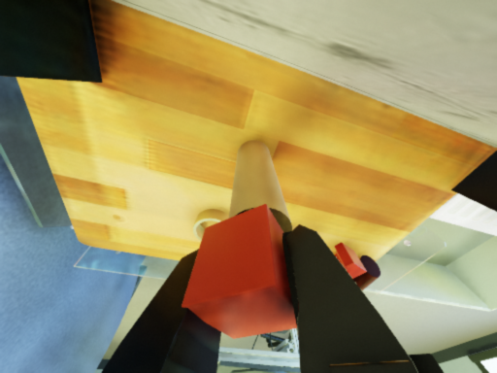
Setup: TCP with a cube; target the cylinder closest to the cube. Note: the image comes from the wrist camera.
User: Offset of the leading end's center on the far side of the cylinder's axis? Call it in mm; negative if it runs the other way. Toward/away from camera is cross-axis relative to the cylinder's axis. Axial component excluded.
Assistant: 2.3
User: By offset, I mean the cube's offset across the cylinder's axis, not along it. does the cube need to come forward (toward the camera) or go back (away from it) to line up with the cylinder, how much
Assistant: forward, 2.3 mm
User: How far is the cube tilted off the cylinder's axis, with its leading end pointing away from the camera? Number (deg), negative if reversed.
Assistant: 0
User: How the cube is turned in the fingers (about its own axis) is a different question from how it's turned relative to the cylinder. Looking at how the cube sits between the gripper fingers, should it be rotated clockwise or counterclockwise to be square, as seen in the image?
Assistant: Clockwise
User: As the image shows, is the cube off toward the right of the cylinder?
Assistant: No
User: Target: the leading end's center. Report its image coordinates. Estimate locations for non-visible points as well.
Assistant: (250, 236)
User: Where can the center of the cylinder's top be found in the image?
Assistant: (259, 232)
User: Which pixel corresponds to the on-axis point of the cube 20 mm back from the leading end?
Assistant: (250, 282)
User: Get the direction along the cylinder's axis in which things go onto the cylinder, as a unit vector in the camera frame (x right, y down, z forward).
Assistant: [-0.01, -0.54, 0.84]
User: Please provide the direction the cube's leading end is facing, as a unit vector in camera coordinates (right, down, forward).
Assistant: [0.01, -0.55, 0.84]
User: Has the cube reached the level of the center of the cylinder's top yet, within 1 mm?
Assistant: yes
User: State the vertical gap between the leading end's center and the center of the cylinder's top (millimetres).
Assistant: 0.5
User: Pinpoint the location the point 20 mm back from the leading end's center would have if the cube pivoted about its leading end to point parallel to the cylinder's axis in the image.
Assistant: (251, 282)
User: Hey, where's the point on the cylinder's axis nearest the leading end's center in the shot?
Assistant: (259, 232)
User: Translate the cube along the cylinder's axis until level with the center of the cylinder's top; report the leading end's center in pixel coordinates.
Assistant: (250, 235)
